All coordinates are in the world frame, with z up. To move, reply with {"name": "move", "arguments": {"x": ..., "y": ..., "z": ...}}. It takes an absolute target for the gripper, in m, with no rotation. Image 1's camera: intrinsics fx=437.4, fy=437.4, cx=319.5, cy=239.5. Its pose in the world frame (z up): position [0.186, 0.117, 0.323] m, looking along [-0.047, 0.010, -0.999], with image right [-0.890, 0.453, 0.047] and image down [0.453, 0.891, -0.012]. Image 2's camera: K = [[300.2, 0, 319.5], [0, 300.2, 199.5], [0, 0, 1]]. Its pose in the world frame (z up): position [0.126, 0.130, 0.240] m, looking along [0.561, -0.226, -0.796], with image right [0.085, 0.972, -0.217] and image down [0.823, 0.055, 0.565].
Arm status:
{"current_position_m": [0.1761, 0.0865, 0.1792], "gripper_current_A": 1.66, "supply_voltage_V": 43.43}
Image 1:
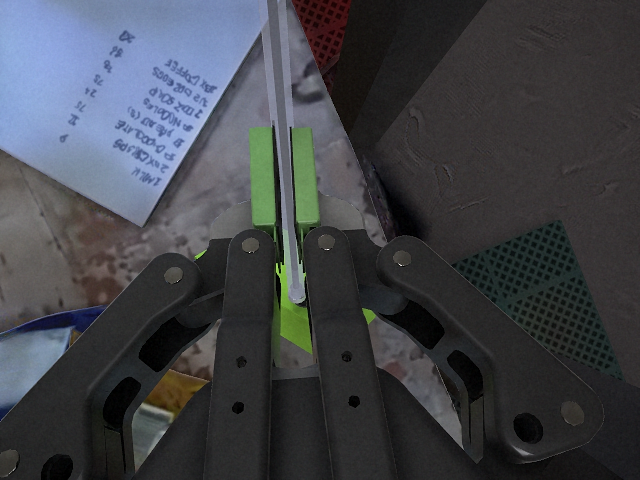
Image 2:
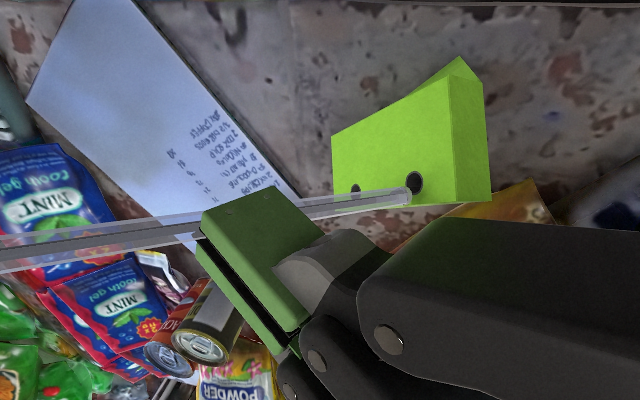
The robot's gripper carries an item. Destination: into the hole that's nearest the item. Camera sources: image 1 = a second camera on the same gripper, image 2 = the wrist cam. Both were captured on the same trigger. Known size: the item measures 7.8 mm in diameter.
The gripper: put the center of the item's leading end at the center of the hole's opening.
{"name": "move", "arguments": {"x": 0.1735, "y": 0.0897, "z": 0.1734}}
